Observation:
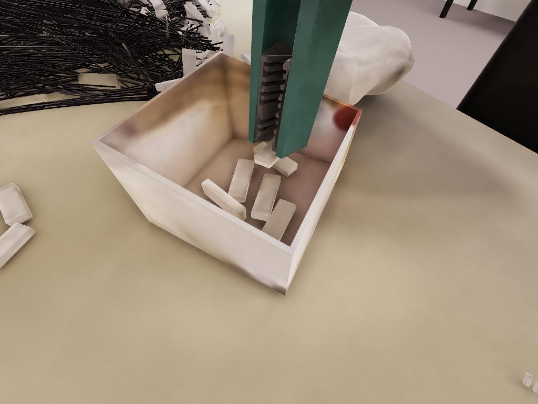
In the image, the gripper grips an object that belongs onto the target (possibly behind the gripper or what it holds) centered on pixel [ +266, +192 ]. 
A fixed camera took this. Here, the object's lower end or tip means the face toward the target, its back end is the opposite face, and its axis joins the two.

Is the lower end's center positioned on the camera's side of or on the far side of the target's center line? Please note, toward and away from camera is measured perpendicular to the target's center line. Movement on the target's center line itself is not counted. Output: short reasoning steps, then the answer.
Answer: Lower end at [275, 153], target at [266, 192]
Gap along the axis ≈ 12.8 mm
Pushed straight on, it lands at [275, 168]
Its miss has a component of 24.7 px away from the camera
Scale that way ≈ 1.22 px/mm
Offset = 24.7 / 1.22 = 20.2 mm
Answer: far side

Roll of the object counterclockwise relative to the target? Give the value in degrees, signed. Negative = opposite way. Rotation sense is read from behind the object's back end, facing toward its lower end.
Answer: -16

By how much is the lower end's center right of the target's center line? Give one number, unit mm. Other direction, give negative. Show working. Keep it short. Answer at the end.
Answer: Lower end at [275, 153], target at [266, 192]
Gap along the axis ≈ 12.8 mm
Pushed straight on, it lands at [275, 168]
Its miss has a component of 8.0 px right
Scale that way ≈ 1.62 px/mm
Offset = 8.0 / 1.62 = 4.9 mm
Answer: 4.9

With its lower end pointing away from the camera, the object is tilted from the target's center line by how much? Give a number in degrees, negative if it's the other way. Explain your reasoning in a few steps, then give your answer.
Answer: If it were straight, the object would be seen about 48° from end-on
It's seen about 57° from end-on
Its back end leans 57 - 48 = 9° away from the camera, so its lower end points towards the camera
Answer: -9

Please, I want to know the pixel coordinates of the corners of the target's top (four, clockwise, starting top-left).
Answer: [264, 172], [281, 175], [268, 217], [250, 213]

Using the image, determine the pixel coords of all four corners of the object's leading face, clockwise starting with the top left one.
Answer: [253, 163], [280, 139], [294, 144], [269, 169]

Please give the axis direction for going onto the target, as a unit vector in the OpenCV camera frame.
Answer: [0.00, 0.59, 0.80]

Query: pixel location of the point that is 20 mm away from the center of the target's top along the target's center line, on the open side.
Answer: [266, 169]

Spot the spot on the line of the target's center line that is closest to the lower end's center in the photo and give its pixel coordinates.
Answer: [266, 178]
